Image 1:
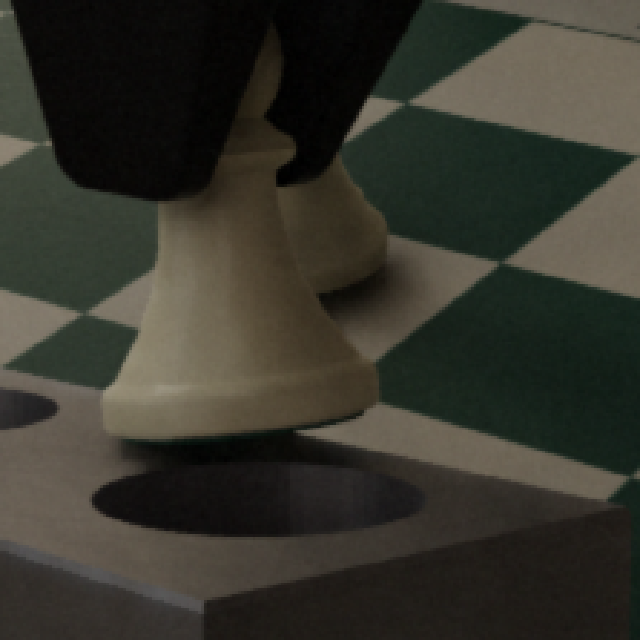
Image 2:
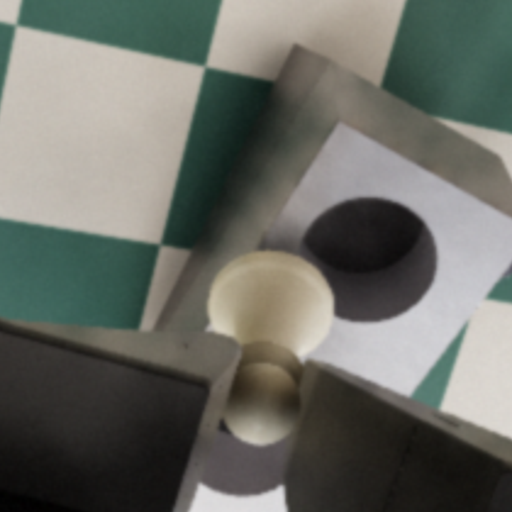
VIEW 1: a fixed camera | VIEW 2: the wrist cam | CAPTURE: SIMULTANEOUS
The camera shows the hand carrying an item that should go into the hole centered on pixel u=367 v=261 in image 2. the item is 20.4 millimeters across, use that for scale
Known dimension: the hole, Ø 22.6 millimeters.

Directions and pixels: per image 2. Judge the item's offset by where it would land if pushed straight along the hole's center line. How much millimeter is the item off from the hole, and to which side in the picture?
15.9 mm to the left

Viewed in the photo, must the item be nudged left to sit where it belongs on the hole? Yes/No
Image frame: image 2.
No

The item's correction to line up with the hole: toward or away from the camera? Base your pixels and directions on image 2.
Toward

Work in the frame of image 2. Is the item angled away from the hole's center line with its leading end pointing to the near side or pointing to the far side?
near side

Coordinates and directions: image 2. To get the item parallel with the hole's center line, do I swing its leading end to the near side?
no
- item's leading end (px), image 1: (243, 424)
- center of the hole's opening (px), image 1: (259, 497)
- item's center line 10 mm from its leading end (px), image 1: (228, 290)
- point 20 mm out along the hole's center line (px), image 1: (258, 200)
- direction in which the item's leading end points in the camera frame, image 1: [0.11, 0.99, 0.11]
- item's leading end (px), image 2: (271, 300)
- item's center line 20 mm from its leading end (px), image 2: (263, 375)
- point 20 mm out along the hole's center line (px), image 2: (375, 318)
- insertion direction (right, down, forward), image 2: [0.10, -0.39, 0.92]
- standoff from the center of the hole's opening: 1.7 mm
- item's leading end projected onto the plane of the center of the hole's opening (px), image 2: (271, 295)
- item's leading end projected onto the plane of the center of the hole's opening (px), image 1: (244, 446)

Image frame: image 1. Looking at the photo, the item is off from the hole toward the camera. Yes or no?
No

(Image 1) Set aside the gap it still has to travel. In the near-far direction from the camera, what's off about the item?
It's too far from the camera.

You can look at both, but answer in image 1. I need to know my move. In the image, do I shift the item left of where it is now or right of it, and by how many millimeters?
Right of it, 1.1 mm

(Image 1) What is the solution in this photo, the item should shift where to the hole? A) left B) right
B
